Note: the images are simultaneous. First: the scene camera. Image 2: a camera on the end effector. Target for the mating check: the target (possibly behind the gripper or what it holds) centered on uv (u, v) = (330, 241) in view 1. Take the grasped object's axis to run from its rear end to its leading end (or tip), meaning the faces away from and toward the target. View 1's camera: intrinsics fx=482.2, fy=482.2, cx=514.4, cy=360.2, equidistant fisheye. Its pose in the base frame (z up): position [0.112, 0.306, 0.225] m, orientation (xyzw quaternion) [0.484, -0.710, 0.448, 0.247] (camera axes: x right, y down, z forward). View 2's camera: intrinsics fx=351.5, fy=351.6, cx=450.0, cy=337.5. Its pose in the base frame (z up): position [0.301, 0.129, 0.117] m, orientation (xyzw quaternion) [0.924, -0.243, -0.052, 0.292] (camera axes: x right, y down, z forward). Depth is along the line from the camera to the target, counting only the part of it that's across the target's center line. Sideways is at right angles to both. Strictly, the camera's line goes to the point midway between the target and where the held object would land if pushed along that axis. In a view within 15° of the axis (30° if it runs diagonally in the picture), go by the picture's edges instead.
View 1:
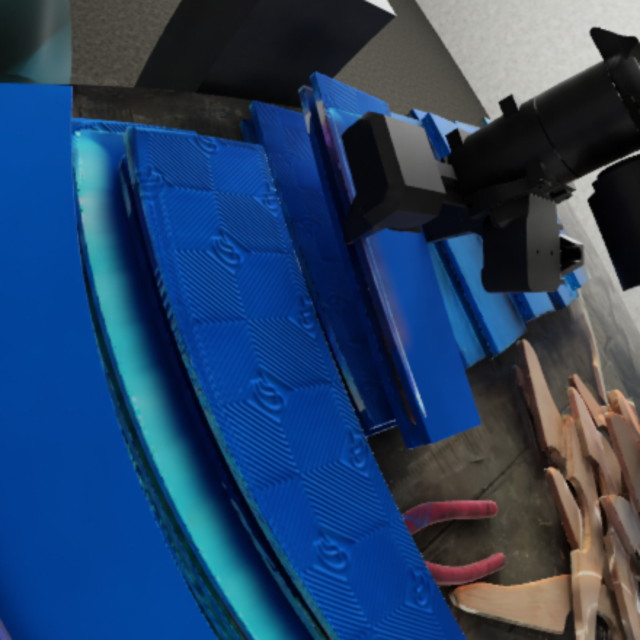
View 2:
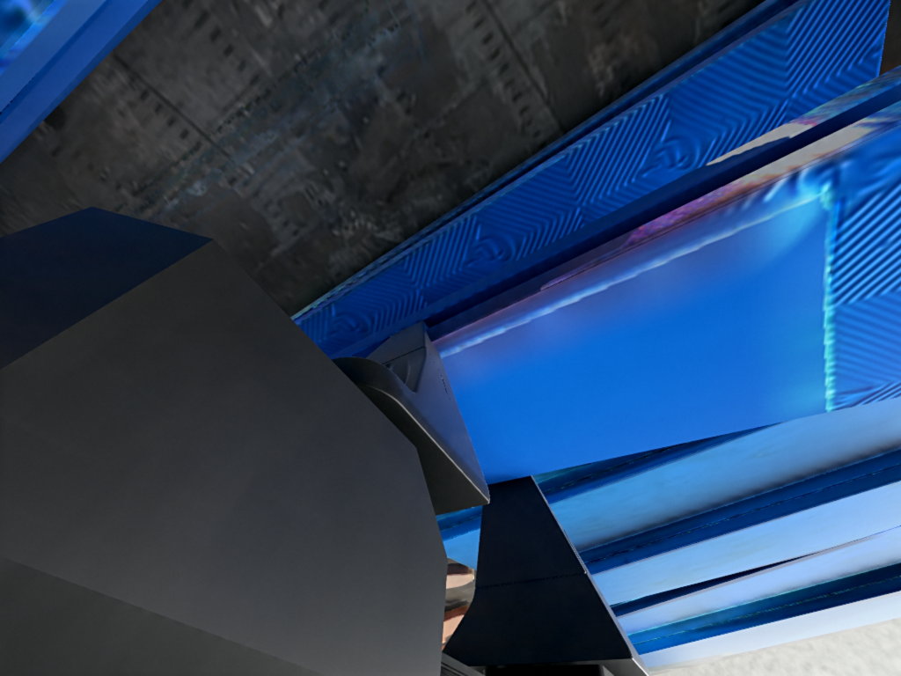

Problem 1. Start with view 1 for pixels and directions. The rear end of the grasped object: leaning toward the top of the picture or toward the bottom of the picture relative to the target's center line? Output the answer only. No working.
Down
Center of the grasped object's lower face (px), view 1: [370, 253]
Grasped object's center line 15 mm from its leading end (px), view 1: [383, 245]
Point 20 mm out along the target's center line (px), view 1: [345, 227]
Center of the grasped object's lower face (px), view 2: [434, 379]
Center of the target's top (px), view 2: [476, 301]
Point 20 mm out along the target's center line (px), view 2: [482, 326]
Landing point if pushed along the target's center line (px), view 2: [433, 343]
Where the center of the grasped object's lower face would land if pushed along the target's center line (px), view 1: [350, 270]
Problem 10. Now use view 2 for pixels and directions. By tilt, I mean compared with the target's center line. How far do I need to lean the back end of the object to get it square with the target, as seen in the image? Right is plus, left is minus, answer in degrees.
7°
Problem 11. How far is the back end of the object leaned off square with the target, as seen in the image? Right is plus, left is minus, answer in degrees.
-7°
